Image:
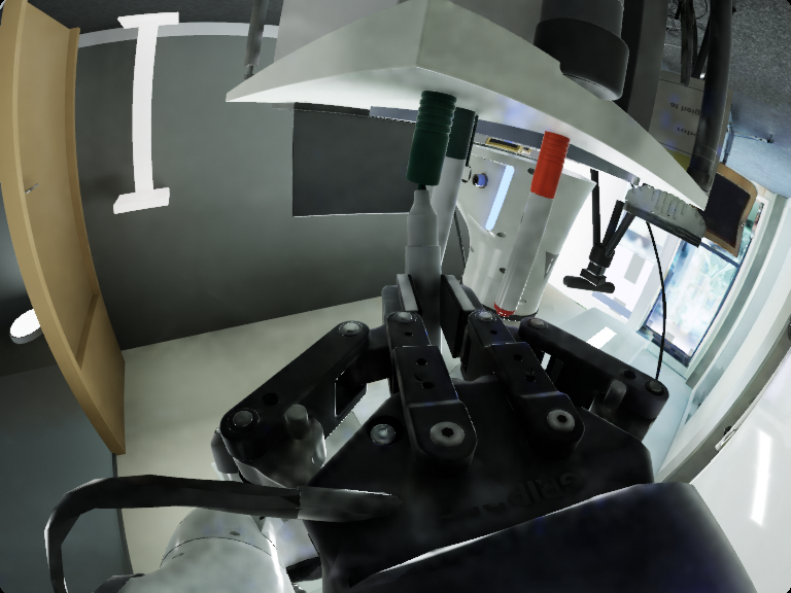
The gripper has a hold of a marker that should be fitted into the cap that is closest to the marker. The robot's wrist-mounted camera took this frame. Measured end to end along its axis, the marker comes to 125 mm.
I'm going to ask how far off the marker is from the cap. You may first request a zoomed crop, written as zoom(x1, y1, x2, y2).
zoom(350, 150, 460, 260)
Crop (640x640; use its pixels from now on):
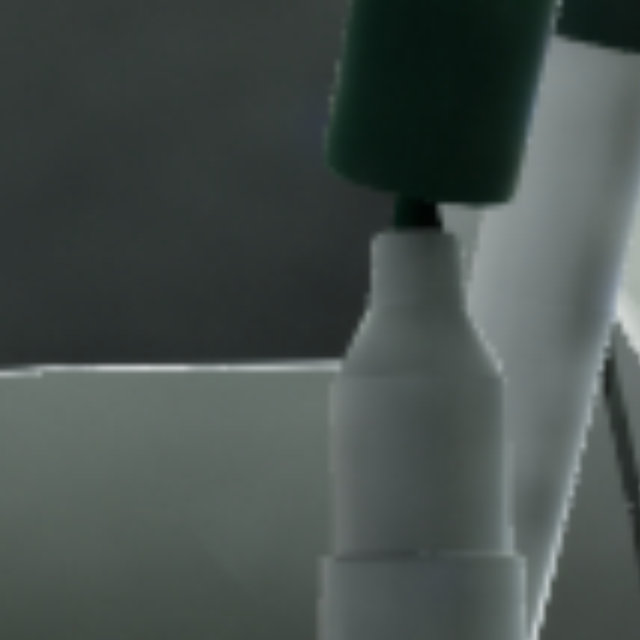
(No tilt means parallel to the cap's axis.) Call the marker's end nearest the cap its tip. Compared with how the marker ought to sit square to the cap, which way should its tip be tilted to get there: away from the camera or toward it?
Toward it
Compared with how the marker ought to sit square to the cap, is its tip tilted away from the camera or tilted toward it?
Away from the camera
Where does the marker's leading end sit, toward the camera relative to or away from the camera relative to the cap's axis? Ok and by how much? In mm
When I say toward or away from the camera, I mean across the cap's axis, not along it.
Hard to tell from this view: somewhere between 6 mm toward and 7 mm away. I'd look again from closer, or from another side.
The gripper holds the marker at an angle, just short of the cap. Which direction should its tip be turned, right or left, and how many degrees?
Right, 12 degrees
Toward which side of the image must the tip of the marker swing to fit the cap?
Right
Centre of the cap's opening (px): (418, 180)
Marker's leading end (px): (415, 187)
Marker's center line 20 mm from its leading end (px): (422, 431)
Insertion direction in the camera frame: [0.15, -0.85, -0.50]
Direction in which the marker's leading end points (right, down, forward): [-0.02, -0.99, -0.14]
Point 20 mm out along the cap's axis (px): (375, 411)
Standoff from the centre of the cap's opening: 1 mm
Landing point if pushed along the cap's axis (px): (417, 180)
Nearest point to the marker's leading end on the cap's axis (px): (416, 188)
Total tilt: 24°
